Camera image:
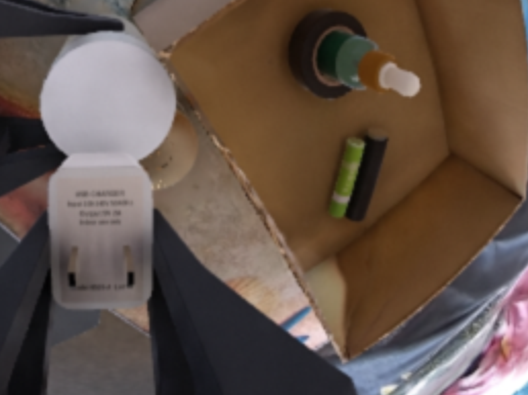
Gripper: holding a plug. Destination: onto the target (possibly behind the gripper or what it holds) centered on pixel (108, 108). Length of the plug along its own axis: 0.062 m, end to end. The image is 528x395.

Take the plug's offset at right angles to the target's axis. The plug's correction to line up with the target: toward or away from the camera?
Toward

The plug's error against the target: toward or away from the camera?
Away

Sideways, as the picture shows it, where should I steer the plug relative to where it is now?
Further right

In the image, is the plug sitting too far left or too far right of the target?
Left

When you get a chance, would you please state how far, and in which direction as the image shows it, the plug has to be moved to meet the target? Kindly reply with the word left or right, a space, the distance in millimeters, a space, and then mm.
right 3.5 mm

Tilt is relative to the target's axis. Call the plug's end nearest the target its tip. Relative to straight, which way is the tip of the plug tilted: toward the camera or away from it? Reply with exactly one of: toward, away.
away
